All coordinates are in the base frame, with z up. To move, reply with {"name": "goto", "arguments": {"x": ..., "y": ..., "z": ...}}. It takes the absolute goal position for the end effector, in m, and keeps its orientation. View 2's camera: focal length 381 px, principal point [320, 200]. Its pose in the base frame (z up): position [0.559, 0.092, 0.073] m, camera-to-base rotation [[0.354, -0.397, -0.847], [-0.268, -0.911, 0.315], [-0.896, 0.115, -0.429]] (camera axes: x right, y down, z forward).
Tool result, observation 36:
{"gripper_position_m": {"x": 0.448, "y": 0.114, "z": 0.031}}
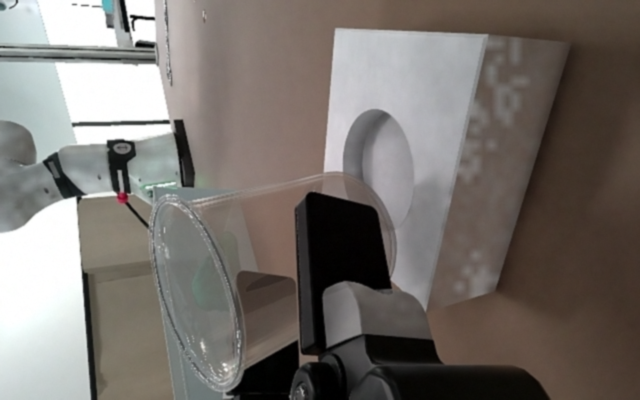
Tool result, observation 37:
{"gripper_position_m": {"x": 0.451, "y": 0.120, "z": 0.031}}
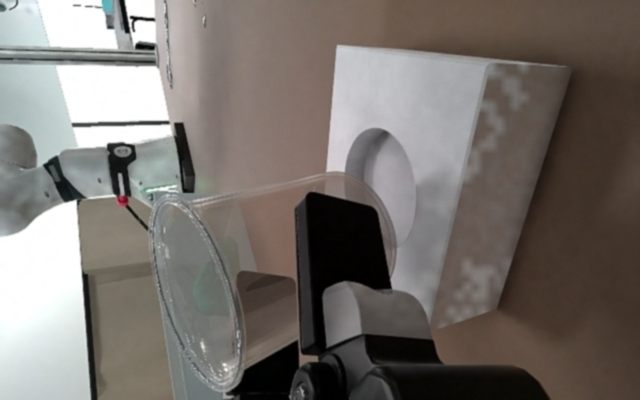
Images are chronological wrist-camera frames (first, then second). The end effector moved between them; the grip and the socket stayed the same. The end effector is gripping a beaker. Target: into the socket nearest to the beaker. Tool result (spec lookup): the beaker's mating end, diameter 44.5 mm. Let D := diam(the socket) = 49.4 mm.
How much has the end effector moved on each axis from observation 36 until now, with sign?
{"x": 0.003, "y": 0.006, "z": 0.000}
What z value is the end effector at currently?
0.031
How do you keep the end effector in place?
{"name": "goto", "arguments": {"x": 0.451, "y": 0.120, "z": 0.031}}
